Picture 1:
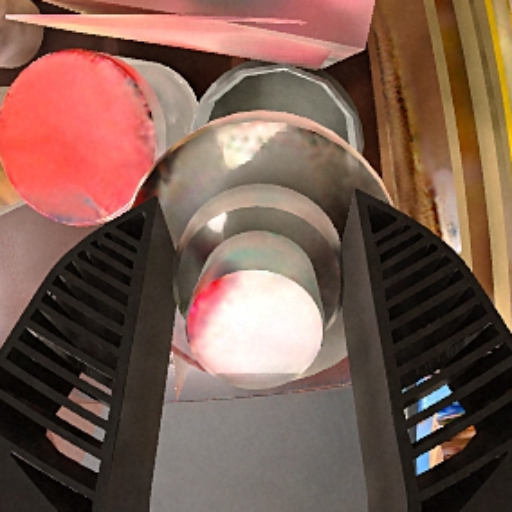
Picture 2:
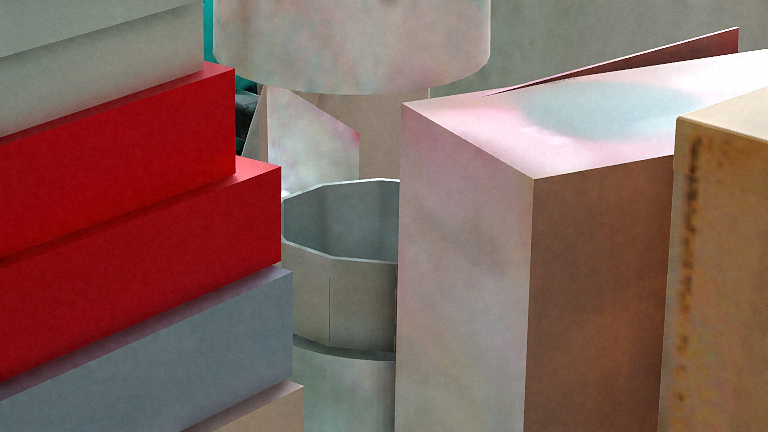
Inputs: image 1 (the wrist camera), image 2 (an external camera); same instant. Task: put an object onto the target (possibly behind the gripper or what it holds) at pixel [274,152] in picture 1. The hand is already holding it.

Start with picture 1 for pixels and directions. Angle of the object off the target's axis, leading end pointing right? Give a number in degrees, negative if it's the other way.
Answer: -1

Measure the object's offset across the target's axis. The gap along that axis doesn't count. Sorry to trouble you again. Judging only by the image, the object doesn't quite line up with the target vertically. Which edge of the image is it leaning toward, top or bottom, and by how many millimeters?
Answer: Bottom, 16.0 mm

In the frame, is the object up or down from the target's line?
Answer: It's down from the line in the frame.

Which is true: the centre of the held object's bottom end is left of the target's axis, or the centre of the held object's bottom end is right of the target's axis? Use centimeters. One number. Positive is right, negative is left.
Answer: -0.21

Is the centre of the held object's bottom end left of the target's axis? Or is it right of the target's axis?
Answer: Left

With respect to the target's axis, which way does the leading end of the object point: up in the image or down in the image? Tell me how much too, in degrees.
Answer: Down, 1°
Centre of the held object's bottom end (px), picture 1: (262, 234)
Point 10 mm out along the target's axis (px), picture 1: (274, 157)
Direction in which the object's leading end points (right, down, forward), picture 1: [0.03, -0.06, 1.00]
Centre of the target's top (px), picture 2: (387, 218)
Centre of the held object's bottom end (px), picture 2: (351, 50)
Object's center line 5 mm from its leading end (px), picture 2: (351, 28)
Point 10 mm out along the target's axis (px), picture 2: (388, 176)
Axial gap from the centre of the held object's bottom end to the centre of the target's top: 3.48 cm
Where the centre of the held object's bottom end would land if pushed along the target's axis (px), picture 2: (349, 197)
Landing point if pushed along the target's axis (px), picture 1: (267, 203)

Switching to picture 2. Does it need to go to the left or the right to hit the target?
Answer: right

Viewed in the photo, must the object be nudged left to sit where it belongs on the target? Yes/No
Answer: No
